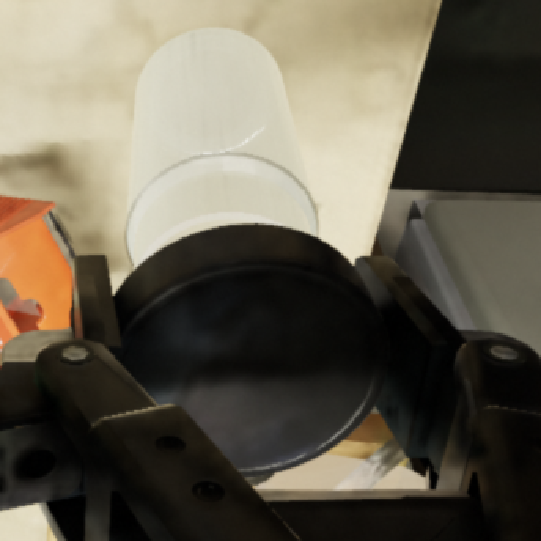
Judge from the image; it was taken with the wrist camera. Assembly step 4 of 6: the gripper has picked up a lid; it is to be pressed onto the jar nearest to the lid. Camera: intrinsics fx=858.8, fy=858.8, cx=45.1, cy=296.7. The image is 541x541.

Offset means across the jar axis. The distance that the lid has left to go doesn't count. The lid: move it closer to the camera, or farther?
Farther

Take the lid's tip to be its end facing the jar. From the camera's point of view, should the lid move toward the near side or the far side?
Toward the far side.

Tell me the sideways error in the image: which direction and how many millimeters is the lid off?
Right, 1.0 mm

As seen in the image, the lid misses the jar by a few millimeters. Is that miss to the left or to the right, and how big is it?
To the right, 1.0 mm

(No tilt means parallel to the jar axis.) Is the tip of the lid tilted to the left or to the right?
The tip is tilted to the left.

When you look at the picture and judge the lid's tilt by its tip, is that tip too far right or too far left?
The tip is too far left.

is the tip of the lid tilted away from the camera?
yes
